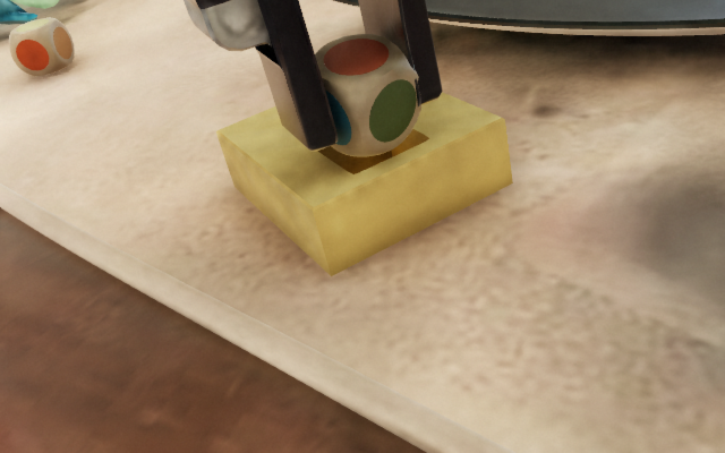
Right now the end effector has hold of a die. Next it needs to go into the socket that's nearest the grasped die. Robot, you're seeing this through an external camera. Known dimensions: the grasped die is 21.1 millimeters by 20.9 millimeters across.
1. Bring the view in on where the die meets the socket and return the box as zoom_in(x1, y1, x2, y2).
zoom_in(260, 0, 490, 230)
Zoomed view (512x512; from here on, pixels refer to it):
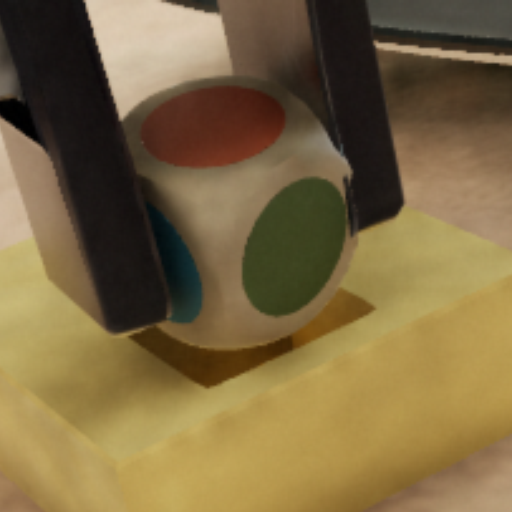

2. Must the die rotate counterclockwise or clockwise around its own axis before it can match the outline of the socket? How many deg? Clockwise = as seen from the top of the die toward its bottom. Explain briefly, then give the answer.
Across its bottom, its midline runs from (169, 339) to (305, 247)
Matched to the socket, that would run from (158, 331) to (316, 254)
So it's rolled about 11° counterclockwise
Final answer: 11 degrees clockwise

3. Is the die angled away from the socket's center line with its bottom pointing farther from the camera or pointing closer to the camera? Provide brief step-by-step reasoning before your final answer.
If it were straight, the die would be seen about 65° from end-on
It's seen about 53° from end-on
Its top leans 65 - 53 = 12° closer to the camera, so its bottom points farther from the camera
Final answer: farther

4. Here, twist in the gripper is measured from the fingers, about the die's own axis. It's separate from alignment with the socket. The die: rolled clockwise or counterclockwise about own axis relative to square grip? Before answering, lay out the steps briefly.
Across its bottom, its midline runs from (169, 339) to (305, 247)
Square in the fingers, that would run from (155, 327) to (320, 258)
So it's rolled about 15° counterclockwise
Final answer: counterclockwise

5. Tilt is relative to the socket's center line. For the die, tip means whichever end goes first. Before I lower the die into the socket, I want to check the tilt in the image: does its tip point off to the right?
No

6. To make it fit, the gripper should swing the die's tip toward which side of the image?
Right
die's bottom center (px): (239, 292)
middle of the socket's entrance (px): (243, 317)
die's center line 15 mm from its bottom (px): (222, 177)
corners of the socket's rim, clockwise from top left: (111, 326), (275, 253), (382, 308), (206, 390)
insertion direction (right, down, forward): [0.21, 0.83, 0.53]
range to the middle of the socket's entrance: 19.5 cm
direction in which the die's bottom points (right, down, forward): [0.12, 0.71, 0.69]
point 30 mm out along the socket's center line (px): (183, 57)
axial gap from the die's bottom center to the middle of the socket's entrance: 3.1 mm
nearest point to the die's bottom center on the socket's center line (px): (237, 292)
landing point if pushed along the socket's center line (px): (244, 317)
